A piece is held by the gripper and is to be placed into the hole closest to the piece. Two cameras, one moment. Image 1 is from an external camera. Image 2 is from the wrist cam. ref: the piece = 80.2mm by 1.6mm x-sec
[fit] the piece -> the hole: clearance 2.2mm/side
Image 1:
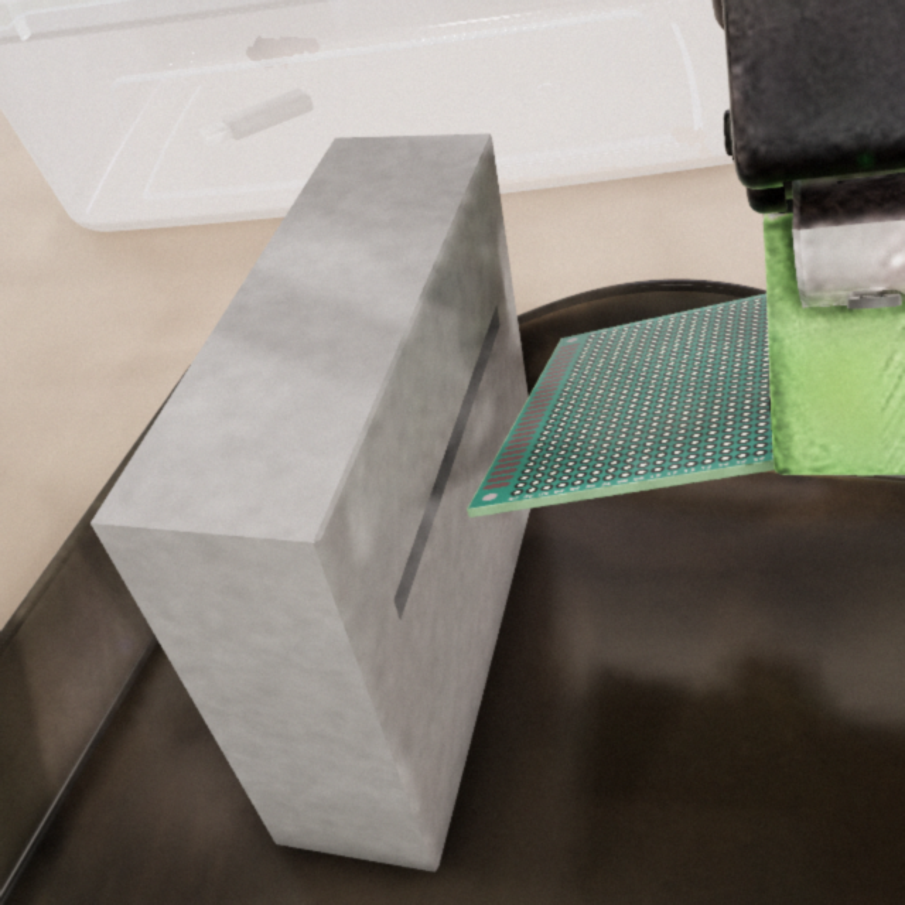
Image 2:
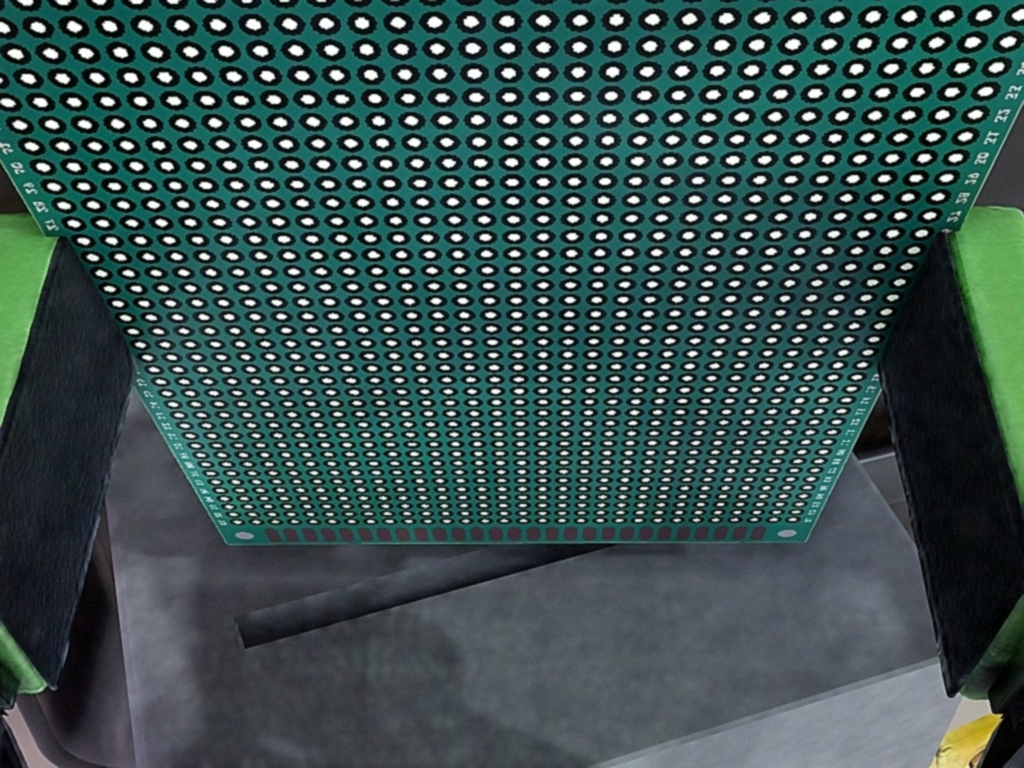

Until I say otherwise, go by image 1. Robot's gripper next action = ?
Swing the piece's back end 13 deg down in the image and 7 deg away from the camera, pivoting on its leading end. Twist it 18 deg counterclockwise, as seen from its back end. Move the piece 6.4 mm down in the image and 3.4 mm away from the camera. Then push it straight in.
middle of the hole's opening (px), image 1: [454, 442]
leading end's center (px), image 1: [522, 413]
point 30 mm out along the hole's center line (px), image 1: [604, 450]
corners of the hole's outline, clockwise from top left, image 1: [496, 303], [500, 324], [400, 621], [393, 600]
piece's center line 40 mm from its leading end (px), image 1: [731, 372]
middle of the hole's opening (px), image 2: [515, 556]
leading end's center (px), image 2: [515, 538]
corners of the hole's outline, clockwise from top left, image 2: [233, 616], [762, 472], [778, 499], [240, 650]
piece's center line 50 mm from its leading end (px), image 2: [506, 354]
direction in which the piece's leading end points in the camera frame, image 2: [0.02, 0.49, 0.87]
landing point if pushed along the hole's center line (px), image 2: [517, 596]
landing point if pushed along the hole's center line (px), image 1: [451, 409]
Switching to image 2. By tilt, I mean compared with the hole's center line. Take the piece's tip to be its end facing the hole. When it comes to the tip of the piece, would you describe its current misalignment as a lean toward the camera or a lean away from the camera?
Away
